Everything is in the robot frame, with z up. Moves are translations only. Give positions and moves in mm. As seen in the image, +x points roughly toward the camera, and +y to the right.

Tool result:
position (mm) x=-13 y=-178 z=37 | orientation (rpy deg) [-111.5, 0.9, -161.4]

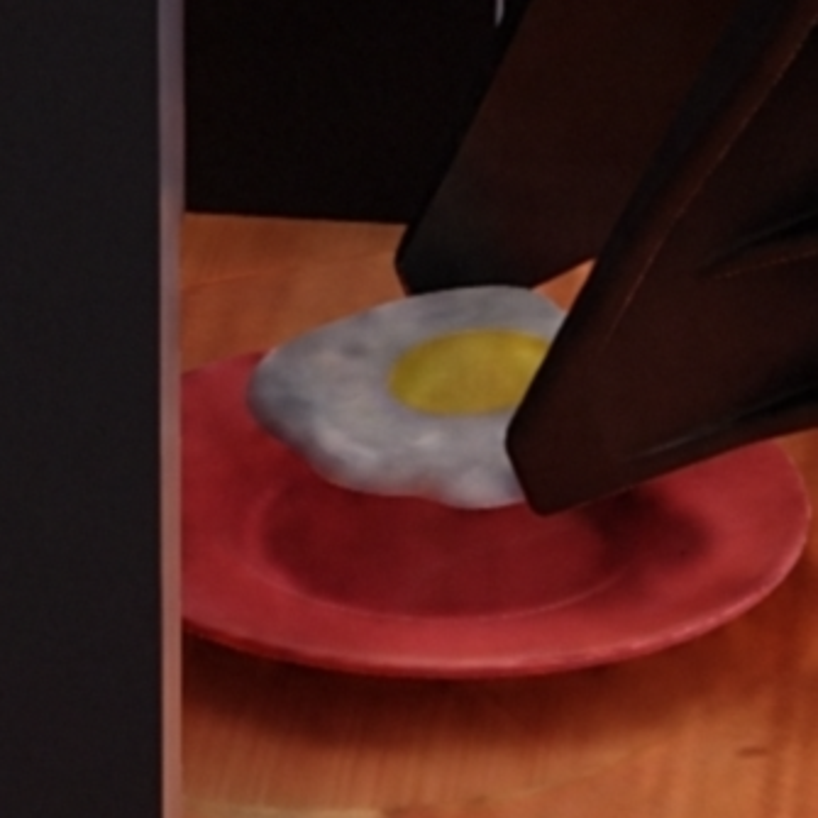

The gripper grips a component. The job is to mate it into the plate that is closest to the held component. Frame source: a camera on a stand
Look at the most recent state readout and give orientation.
[-111.5, 0.9, -161.4]
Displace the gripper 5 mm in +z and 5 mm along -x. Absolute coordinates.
x=-18 y=-178 z=42
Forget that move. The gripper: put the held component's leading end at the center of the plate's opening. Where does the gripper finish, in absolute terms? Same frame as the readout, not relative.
x=-13 y=-183 z=27
